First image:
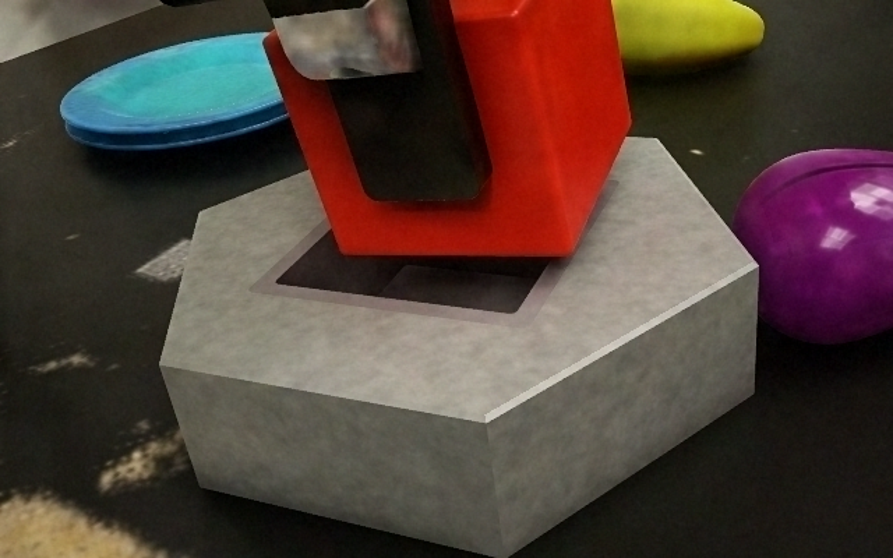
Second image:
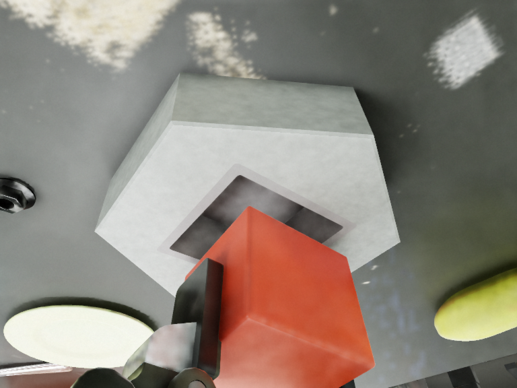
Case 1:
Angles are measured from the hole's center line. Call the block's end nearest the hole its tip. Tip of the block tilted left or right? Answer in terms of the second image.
Right
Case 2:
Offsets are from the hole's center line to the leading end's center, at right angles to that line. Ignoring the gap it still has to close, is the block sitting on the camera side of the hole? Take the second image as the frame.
No
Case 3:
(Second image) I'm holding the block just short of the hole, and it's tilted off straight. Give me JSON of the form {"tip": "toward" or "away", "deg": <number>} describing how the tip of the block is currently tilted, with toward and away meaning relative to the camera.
{"tip": "away", "deg": 8}
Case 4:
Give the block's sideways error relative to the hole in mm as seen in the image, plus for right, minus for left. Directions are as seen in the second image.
+2.9 mm
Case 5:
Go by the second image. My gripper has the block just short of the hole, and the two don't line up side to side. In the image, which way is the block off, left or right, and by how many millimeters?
Right, 2.9 mm
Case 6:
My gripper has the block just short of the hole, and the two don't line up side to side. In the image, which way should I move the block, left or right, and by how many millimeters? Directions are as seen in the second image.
Left, 2.9 mm
